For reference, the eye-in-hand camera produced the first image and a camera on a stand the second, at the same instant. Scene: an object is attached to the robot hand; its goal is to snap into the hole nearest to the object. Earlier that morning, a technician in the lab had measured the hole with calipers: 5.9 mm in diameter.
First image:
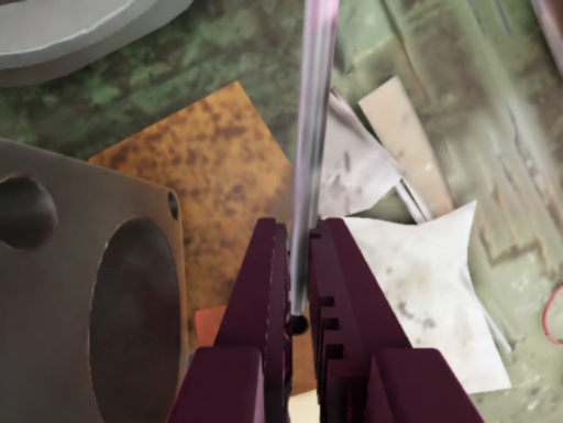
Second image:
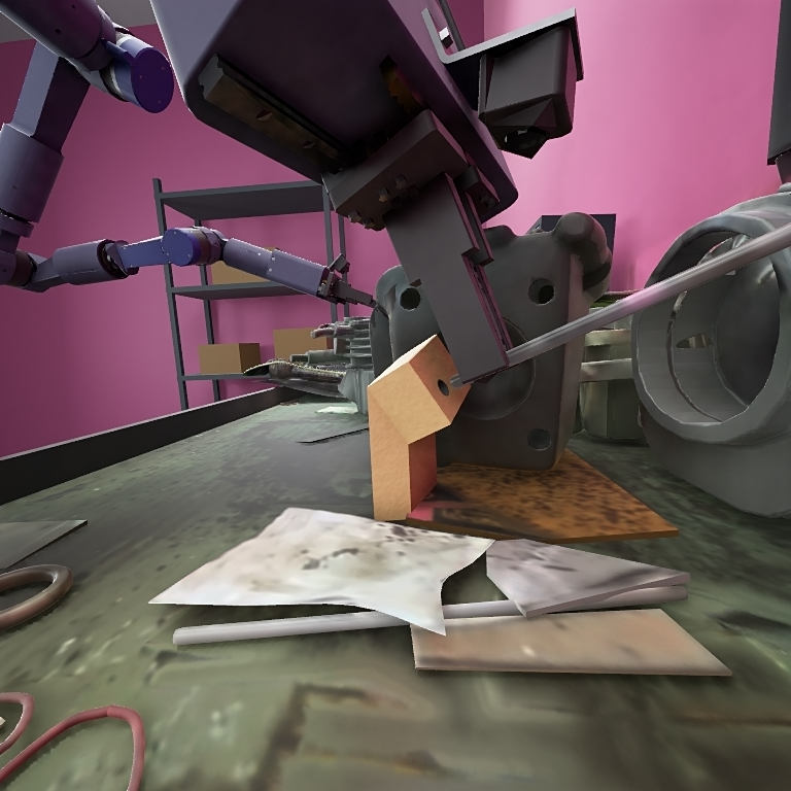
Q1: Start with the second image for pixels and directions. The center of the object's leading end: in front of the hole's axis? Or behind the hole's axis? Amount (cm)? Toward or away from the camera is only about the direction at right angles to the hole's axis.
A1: 0.03 cm in front

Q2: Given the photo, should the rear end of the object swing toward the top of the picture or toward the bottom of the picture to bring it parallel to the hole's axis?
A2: Up
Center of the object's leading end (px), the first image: (297, 308)
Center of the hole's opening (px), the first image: (294, 323)
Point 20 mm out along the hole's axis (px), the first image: (299, 257)
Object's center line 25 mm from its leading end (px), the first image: (304, 211)
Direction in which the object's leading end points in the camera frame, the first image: [-0.04, 0.90, 0.43]
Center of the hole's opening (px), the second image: (443, 387)
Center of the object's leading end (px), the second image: (453, 383)
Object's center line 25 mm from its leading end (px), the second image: (517, 355)
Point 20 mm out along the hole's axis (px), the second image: (489, 362)
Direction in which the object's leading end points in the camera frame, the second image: [-0.75, 0.35, 0.56]
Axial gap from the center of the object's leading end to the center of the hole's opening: 0.45 cm
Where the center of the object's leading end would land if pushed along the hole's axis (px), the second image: (443, 388)
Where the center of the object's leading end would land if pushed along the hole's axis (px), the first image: (295, 322)
